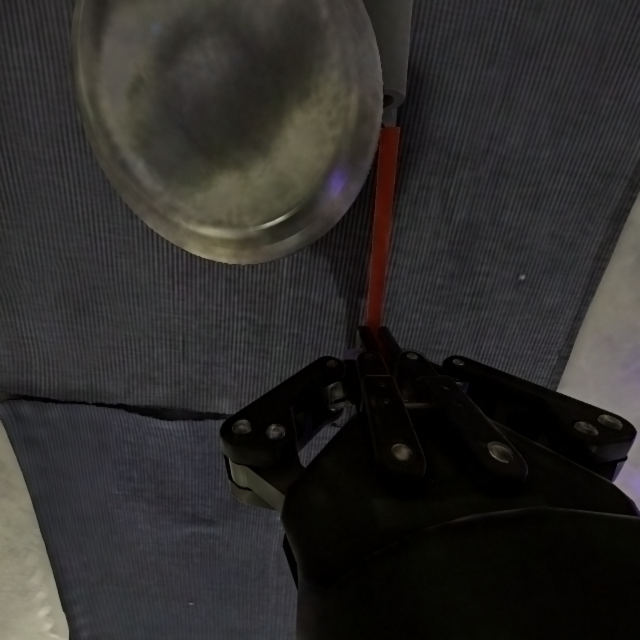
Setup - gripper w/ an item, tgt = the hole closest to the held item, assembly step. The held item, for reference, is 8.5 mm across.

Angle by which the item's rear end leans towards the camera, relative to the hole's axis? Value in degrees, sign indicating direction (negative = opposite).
-6
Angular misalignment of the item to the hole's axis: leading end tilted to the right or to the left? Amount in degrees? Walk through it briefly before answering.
Leading end at (390, 128)
50 mm back along its center line: (380, 241)
If it were straight, that would be at (382, 242)
The difference has a component of 2.2 px to the left
At about 1.96 px/mm, that's 2.2 / 1.96 = 1.1 mm
Its rear end leans asin(1.1 / 50) = 1° that way, so its leading end points to the right
Answer: Right, 1°
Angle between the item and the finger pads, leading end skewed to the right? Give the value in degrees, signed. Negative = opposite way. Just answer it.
0
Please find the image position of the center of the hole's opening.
(378, 101)
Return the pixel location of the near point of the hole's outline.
(378, 94)
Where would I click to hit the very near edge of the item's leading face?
(390, 126)
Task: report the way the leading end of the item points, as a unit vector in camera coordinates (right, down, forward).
[0.00, -0.91, -0.41]
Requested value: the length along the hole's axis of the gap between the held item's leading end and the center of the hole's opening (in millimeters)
11.4 mm
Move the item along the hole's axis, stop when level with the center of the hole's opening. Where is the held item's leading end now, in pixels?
(392, 98)
